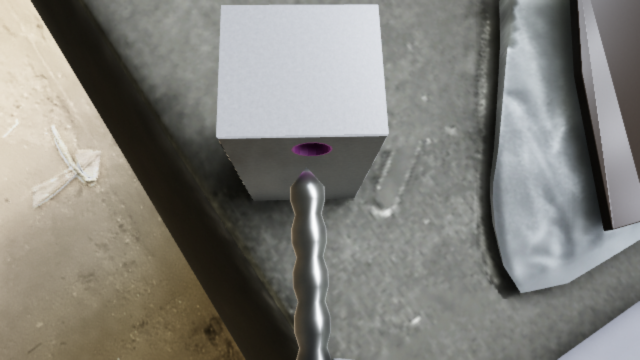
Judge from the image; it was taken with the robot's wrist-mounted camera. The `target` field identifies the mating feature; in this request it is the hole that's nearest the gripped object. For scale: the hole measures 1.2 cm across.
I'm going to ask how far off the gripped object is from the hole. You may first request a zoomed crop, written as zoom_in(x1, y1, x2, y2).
zoom_in(180, 80, 420, 320)
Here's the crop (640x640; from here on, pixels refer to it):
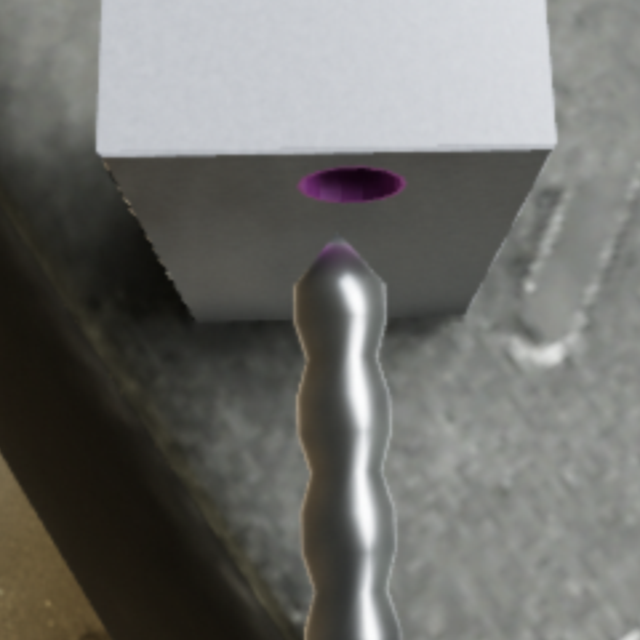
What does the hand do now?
Tilt the gripped object's rear end 5° towards the camera, pivoting on its leading end. Move the gripped object 1.8 mm right and 7.2 mm away from the camera. Then slide it straight in.
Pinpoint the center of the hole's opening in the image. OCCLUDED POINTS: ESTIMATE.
x=351, y=185
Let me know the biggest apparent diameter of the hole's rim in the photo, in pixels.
101 px
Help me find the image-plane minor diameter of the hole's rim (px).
33 px
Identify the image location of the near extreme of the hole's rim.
x=351, y=168
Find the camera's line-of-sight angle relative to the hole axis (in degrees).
71°
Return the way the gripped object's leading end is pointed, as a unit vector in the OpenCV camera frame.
[-0.04, -0.98, 0.18]
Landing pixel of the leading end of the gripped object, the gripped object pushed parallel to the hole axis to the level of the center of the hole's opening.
x=335, y=164
